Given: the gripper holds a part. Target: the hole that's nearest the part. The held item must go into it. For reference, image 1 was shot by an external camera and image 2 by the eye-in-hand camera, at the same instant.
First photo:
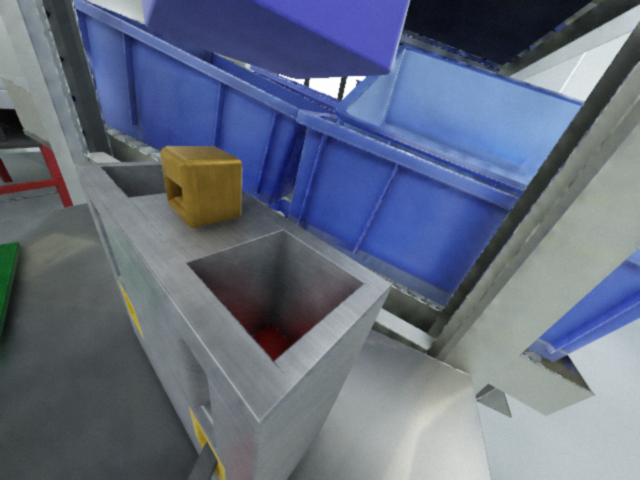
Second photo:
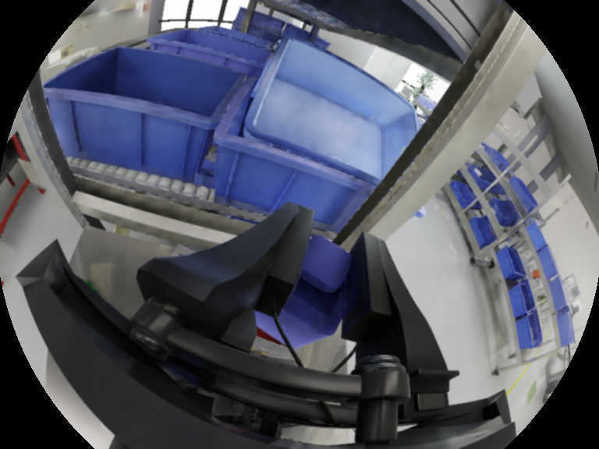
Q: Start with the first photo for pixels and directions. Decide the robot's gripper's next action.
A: Tilt the part's rear end 5 degrees nearer to the camera, pivoting on its leading end. Roll it 14 degrees anticlockwise, as seen from its rear end. Move the part 0.0100 m to the right and 0.0043 m nearer to the camera. Then guide it straight in.
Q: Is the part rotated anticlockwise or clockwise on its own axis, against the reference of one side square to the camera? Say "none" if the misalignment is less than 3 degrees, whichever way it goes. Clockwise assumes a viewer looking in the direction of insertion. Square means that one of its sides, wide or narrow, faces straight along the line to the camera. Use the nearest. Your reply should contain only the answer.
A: anticlockwise
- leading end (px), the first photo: [265, 51]
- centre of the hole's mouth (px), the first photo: [280, 273]
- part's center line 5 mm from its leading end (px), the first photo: [267, 23]
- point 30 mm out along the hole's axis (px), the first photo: [290, 198]
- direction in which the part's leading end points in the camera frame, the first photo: [-0.18, 0.88, 0.44]
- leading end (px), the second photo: [284, 312]
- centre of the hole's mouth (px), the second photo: [279, 322]
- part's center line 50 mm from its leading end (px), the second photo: [302, 290]
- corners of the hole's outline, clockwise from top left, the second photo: [266, 295], [305, 311], [293, 349], [250, 333]
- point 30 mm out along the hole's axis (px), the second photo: [286, 318]
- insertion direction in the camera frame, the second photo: [-0.31, 0.55, 0.77]
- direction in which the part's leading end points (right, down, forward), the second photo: [-0.26, 0.61, 0.75]
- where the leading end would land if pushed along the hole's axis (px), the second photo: [269, 323]
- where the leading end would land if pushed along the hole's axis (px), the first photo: [253, 264]
